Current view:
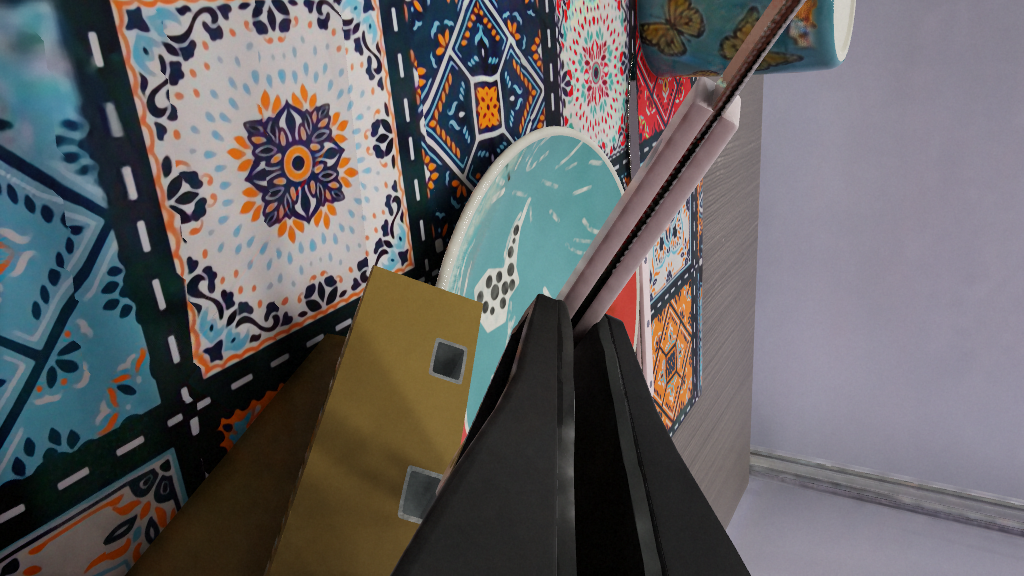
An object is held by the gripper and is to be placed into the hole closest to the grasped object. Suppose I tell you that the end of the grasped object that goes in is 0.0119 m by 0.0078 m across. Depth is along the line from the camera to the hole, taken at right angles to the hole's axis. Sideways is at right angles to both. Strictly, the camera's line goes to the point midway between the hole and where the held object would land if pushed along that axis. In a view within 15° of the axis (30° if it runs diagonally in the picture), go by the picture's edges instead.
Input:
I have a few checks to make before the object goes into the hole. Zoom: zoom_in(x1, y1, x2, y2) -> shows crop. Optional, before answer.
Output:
zoom_in(380, 426, 530, 576)
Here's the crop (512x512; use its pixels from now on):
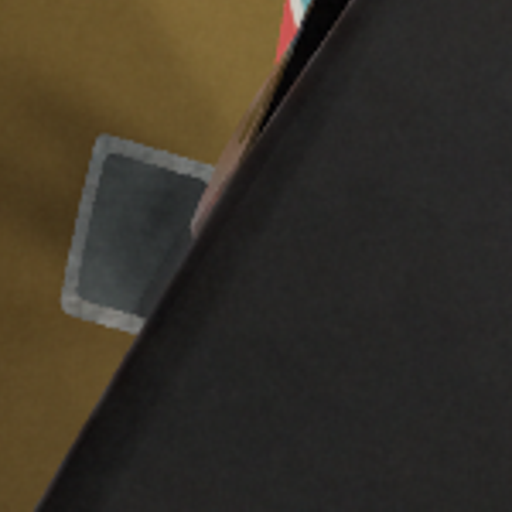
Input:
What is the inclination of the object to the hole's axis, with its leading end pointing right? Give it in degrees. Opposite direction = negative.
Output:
-1
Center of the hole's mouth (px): (144, 238)
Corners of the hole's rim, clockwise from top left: (104, 150), (212, 182), (186, 330), (73, 297)
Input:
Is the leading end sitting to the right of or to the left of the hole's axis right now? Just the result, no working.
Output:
Right
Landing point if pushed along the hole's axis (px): (222, 262)
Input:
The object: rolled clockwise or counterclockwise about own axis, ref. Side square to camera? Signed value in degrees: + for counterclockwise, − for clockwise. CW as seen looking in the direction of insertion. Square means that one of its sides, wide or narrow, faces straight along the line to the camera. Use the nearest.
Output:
9
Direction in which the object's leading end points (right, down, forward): [-0.39, 0.68, 0.62]
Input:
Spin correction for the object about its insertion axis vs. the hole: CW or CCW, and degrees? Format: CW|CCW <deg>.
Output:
CCW 12
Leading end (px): (249, 219)
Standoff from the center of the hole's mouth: 6 mm
